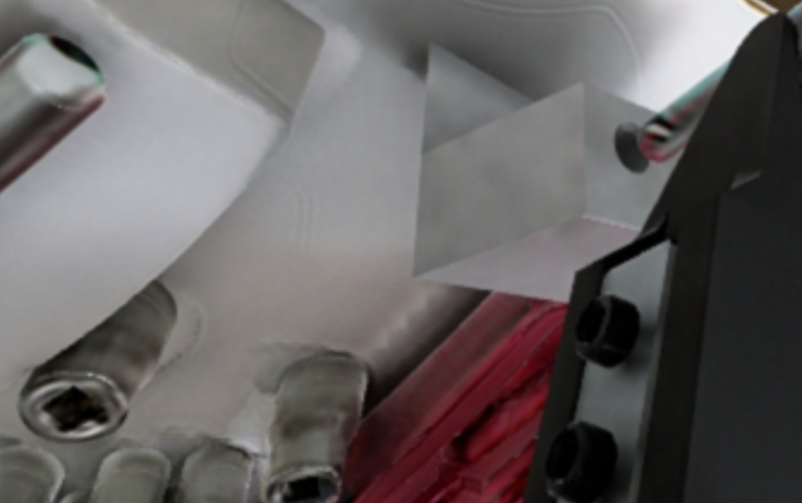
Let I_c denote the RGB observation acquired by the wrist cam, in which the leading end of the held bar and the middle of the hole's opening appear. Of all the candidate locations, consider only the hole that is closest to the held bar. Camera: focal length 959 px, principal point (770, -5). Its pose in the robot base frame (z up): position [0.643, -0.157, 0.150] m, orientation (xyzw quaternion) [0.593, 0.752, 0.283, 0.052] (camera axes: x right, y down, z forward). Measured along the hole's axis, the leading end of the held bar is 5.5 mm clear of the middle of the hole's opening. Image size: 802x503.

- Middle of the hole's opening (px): (632, 147)
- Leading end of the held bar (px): (650, 145)
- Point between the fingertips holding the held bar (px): (788, 20)
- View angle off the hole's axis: 52 degrees
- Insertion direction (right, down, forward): [-0.81, 0.37, 0.45]
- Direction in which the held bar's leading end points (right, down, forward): [-0.72, 0.54, 0.44]
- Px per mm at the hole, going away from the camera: 4.6
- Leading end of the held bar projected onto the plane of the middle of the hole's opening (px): (619, 158)
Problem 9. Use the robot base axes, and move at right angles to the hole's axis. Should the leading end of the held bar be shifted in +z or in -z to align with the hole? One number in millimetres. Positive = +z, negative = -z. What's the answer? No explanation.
-3
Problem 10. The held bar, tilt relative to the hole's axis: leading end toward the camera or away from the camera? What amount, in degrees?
1 degree away
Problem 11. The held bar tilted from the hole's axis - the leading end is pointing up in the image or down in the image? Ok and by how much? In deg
11 degrees down
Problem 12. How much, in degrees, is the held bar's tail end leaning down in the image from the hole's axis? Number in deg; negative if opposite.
-11
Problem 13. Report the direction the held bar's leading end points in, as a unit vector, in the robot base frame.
[0.86, -0.43, -0.29]
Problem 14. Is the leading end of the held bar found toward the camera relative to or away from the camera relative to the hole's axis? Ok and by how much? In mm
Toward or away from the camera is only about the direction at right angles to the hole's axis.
4 mm toward
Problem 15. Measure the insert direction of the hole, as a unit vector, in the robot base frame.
[0.74, -0.53, -0.41]
